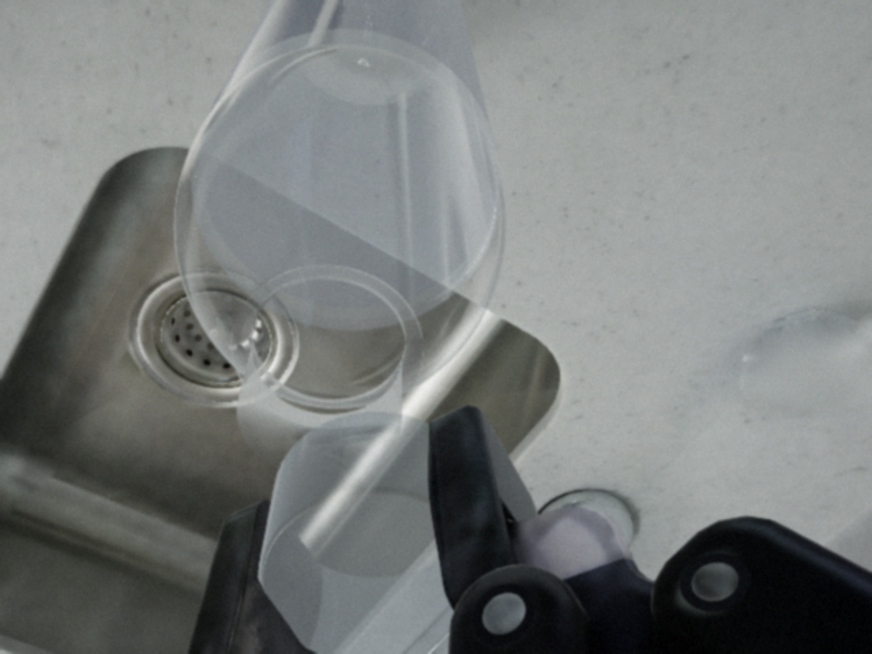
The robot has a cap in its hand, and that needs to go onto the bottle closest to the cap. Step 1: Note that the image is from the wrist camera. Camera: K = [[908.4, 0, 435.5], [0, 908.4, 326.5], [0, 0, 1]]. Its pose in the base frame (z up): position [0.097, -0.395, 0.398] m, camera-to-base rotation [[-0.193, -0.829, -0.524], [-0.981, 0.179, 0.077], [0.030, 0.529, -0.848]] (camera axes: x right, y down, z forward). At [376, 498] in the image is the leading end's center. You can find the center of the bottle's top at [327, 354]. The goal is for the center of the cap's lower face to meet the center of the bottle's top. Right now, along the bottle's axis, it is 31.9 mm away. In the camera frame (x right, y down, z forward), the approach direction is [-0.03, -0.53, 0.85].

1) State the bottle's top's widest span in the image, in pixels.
193
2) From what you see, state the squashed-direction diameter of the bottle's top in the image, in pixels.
159
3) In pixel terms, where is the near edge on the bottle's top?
[332, 270]
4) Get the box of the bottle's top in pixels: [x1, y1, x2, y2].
[230, 270, 423, 430]
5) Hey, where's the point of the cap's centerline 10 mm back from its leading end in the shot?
[375, 544]
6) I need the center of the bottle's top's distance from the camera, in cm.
15.8 cm
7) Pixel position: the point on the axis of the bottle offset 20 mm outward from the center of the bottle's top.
[318, 427]
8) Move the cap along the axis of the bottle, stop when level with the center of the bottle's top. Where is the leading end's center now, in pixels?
[381, 372]
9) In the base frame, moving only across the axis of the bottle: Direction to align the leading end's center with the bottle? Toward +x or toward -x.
+x
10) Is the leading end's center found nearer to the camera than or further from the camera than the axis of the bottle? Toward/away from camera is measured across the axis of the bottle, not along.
further
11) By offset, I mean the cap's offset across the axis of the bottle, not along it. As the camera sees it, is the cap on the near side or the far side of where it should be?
the far side
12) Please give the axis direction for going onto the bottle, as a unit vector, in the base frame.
[0.00, 0.00, -1.00]
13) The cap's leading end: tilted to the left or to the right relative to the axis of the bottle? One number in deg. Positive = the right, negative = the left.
0
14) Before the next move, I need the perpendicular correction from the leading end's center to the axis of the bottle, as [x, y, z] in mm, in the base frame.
[5.6, 8.2, 0.0]
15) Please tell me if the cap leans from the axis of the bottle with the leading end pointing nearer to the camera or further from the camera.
further
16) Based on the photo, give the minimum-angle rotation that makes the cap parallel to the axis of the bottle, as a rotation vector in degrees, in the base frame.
[-2, -5, 0]
